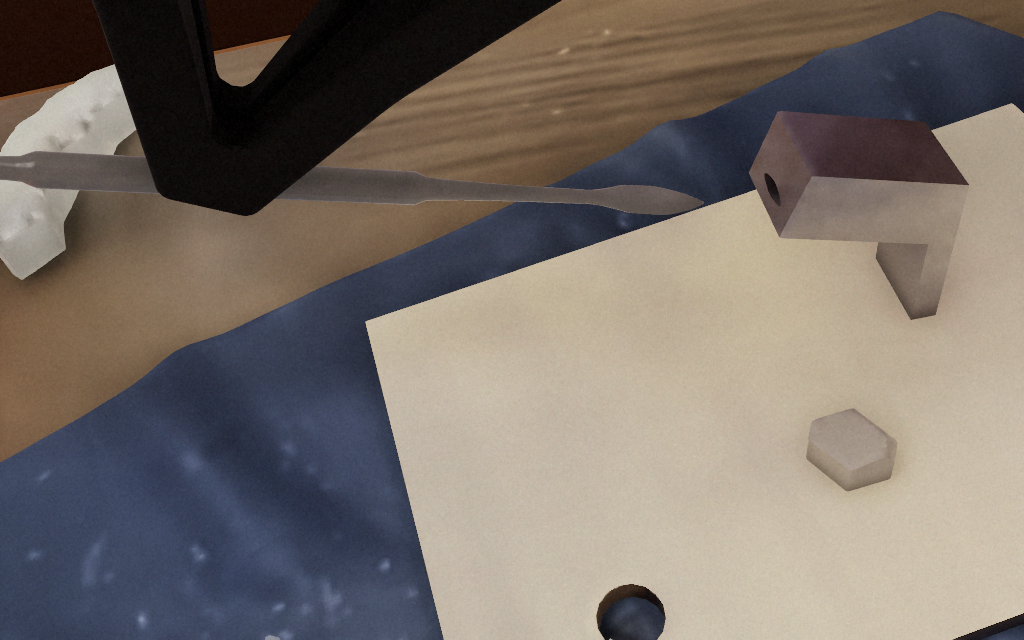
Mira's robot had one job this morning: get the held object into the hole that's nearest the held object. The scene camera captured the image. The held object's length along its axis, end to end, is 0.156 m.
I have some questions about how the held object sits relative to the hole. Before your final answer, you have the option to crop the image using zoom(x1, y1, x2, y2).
zoom(570, 40, 850, 320)
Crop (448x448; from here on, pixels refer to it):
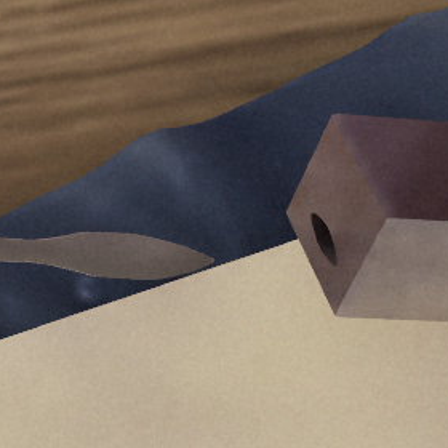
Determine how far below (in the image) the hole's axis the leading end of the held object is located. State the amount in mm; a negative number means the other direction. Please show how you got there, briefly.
Leading end at (213, 259), hole at (324, 238)
Gap along the axis ≈ 8.0 mm
Pushed straight in, it lands at (281, 263)
Its miss has a component of 27.2 px down in the image
Scale that way ≈ 9.48 px/mm
Offset = 27.2 / 9.48 = 2.9 mm
Answer: 2.9
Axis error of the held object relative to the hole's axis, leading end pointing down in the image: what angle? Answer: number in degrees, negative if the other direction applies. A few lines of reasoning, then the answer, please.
Leading end at (213, 259)
10 mm back along its center line: (127, 256)
If it were straight, that would be at (127, 255)
The difference has a component of 0.5 px down in the image
At about 9.45 px/mm, that's 0.5 / 9.45 = 0.1 mm
Its rear end leans asin(0.1 / 10) = 1° that way, so its leading end points up in the image
Answer: -1
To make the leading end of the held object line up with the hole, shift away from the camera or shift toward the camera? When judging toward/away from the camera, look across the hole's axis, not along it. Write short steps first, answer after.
Leading end at (213, 259), hole at (324, 238)
Gap along the axis ≈ 8.0 mm
Pushed straight in, it lands at (281, 263)
Its miss has a component of 40.3 px away from the camera
Scale that way ≈ 4.51 px/mm
Offset = 40.3 / 4.51 = 8.9 mm
Answer: toward
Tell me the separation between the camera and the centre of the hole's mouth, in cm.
16.3 cm
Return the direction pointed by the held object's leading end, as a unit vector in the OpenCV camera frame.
[0.97, 0.01, 0.24]
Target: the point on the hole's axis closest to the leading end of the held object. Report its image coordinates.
(253, 234)
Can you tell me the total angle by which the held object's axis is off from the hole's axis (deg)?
1 degree
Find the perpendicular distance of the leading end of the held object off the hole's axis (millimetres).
9.4 mm
